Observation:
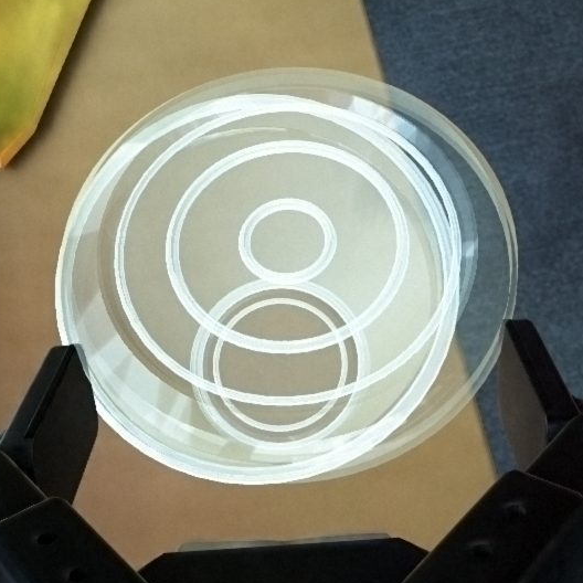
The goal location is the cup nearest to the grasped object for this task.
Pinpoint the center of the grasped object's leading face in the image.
(289, 259)
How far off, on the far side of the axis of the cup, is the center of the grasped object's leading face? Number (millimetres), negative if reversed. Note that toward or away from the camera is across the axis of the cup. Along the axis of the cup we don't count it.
-1.8
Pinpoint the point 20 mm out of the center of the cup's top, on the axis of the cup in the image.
(250, 248)
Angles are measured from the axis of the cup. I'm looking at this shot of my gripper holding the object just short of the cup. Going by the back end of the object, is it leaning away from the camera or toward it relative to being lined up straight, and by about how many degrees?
Away from the camera, 12°
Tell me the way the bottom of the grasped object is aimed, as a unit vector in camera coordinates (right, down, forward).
[0.03, 0.47, 0.88]
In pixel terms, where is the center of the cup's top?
(257, 274)
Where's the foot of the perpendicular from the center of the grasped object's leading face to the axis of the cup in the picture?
(253, 258)
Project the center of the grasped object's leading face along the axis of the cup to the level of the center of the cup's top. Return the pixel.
(291, 275)
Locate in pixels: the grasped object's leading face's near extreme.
(334, 478)
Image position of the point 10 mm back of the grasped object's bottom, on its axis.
(286, 235)
